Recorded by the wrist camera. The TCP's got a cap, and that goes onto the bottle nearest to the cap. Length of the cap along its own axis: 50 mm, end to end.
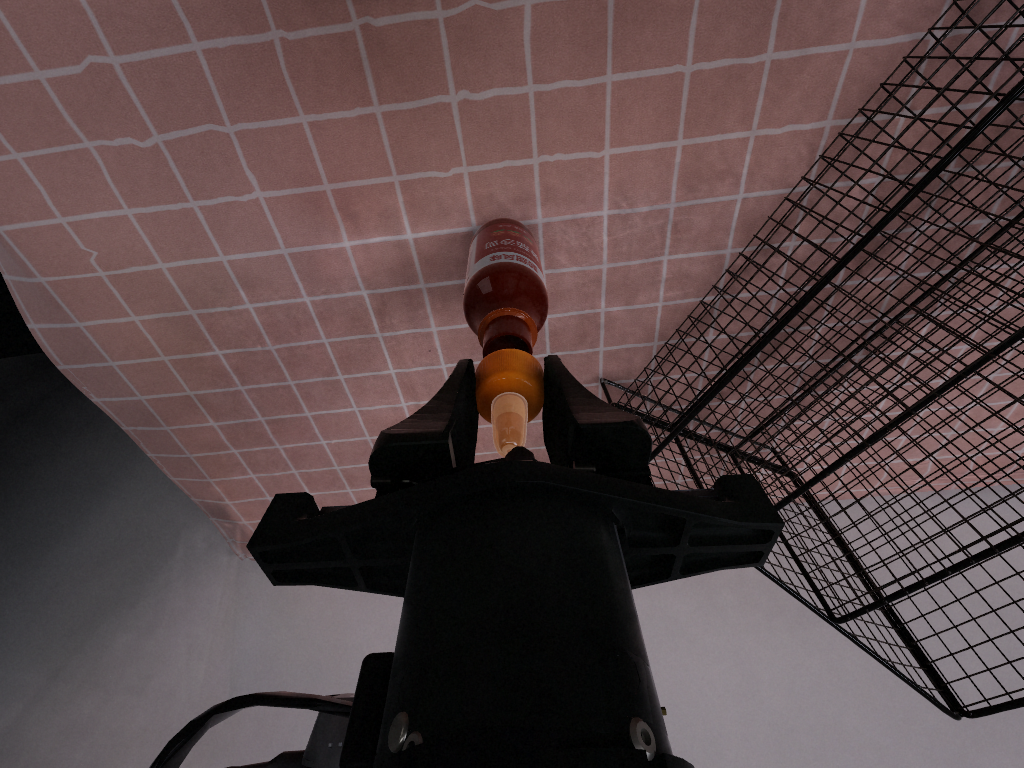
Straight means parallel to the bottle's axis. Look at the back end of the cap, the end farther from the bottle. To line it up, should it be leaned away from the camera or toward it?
Away

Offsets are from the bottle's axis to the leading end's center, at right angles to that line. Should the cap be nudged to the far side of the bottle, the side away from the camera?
No

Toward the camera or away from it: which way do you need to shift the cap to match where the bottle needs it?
Toward
